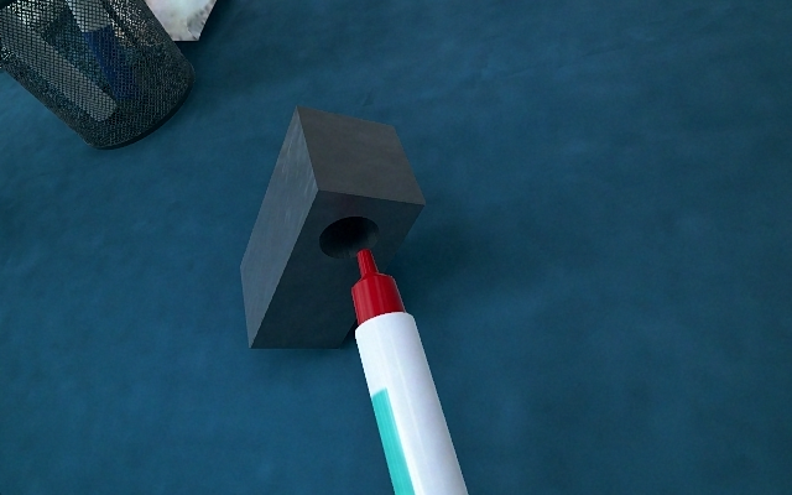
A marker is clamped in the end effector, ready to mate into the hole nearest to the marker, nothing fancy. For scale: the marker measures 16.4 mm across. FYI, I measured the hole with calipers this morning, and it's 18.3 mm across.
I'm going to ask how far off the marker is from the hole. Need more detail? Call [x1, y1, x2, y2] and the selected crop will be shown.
[190, 170, 500, 480]
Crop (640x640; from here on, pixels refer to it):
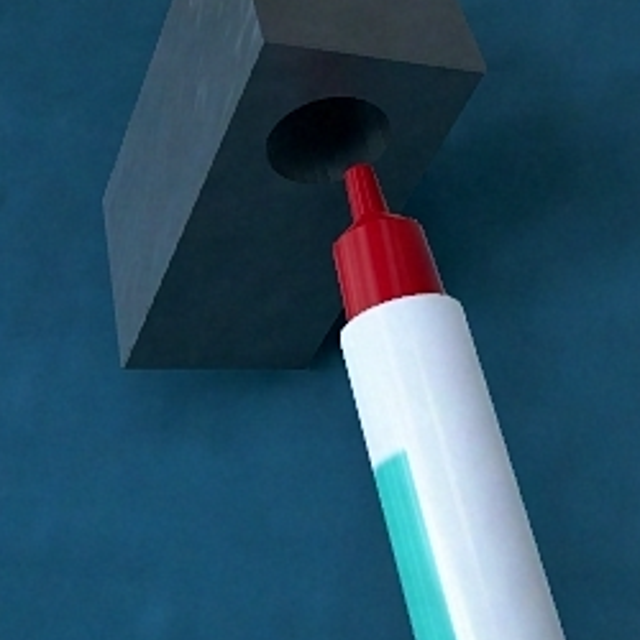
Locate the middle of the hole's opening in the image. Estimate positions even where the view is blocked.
(328, 142)
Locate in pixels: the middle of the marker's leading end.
(358, 170)
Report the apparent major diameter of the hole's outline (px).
128 px
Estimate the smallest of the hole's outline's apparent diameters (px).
83 px
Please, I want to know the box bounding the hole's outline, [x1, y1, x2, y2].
[265, 97, 390, 184]
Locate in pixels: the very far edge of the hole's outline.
(340, 180)
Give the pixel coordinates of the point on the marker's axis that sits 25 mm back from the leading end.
(404, 334)
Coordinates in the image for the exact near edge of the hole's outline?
(316, 100)
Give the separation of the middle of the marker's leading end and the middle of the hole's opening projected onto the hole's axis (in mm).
6.5 mm
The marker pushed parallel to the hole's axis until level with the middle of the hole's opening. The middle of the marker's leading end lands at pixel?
(348, 137)
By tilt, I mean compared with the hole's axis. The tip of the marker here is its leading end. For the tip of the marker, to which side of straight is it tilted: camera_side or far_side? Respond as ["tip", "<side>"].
["tip", "camera_side"]
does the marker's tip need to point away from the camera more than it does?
yes
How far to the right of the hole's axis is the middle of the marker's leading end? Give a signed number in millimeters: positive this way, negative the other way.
+2.9
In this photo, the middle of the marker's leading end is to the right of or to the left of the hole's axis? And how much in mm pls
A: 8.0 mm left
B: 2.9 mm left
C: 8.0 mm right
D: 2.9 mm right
D
